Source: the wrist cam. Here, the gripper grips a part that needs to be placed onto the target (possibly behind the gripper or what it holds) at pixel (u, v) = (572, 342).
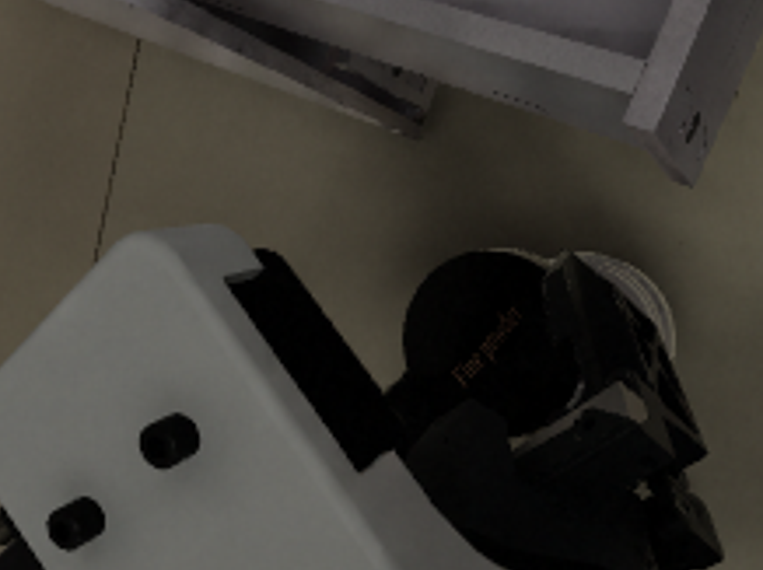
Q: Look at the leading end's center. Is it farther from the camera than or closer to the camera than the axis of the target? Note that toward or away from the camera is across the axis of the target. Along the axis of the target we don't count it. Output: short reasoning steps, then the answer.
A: Leading end at (501, 339), target at (572, 342)
Gap along the axis ≈ 6.2 mm
Pushed straight on, it lands at (508, 337)
Its miss has a component of 62.3 px farther from the camera
Scale that way ≈ 3.34 px/mm
Offset = 62.3 / 3.34 = 18.7 mm
Final answer: farther
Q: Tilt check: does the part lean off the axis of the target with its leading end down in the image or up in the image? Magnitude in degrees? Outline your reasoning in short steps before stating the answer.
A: Leading end at (501, 339)
10 mm back along its center line: (490, 345)
If it were straight, that would be at (489, 341)
The difference has a component of 4.1 px down in the image
At about 3.68 px/mm, that's 4.1 / 3.68 = 1.1 mm
Its tail end leans asin(1.1 / 10) = 6° that way, so its leading end points up in the image
Final answer: up, 6 deg
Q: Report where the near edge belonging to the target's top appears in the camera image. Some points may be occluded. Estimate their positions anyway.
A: (658, 324)
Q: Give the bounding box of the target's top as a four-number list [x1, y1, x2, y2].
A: [493, 257, 660, 426]
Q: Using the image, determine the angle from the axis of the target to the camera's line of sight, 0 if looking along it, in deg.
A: 13 deg
